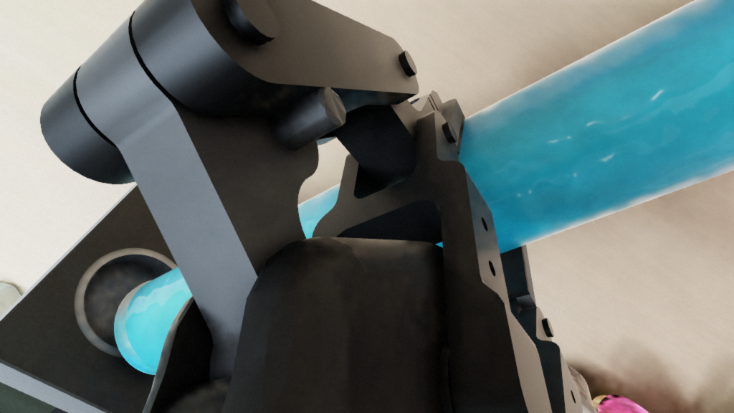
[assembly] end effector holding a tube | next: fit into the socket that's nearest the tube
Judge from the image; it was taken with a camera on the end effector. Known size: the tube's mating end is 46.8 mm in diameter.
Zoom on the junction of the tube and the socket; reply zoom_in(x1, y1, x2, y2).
zoom_in(40, 153, 300, 413)
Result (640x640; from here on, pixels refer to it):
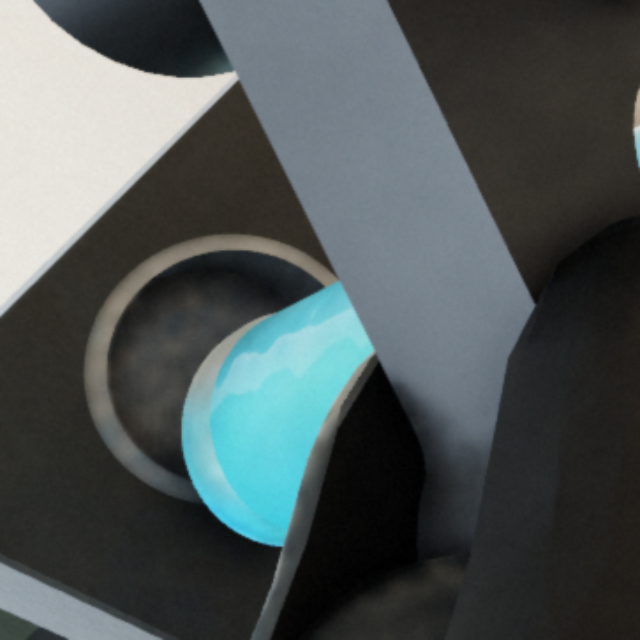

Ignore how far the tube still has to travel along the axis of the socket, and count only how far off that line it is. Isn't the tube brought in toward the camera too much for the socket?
No

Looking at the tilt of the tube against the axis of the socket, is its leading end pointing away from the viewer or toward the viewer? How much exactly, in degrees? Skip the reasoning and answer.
toward, 7°

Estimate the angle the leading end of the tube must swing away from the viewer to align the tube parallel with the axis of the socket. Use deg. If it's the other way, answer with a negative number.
+7
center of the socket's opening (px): (244, 362)
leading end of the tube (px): (295, 427)
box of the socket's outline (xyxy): [107, 250, 357, 486]
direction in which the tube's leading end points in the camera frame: [-0.83, 0.40, 0.39]
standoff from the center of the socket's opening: 4.4 mm
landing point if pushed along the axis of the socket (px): (284, 432)
